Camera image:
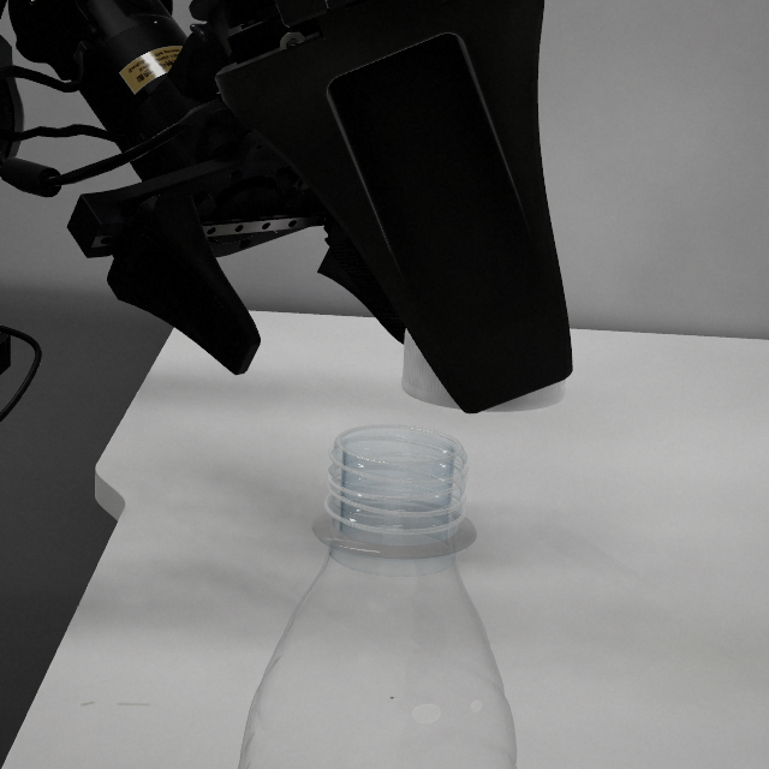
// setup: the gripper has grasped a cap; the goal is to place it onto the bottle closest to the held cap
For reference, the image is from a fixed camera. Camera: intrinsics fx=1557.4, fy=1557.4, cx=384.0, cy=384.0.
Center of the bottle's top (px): [399, 442]
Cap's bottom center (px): [483, 389]
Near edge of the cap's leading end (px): [484, 411]
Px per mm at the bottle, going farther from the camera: 1.6
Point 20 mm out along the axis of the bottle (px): [405, 341]
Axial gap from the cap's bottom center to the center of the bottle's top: 11.6 mm
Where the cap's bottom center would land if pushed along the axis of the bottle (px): [479, 447]
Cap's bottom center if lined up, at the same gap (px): [403, 384]
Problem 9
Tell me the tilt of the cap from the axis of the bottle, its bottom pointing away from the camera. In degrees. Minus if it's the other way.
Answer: 0
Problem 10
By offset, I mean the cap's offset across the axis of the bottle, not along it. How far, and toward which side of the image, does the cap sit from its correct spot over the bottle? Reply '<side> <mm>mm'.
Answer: right 15.4mm
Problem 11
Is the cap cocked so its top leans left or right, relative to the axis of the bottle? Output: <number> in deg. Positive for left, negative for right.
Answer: 1
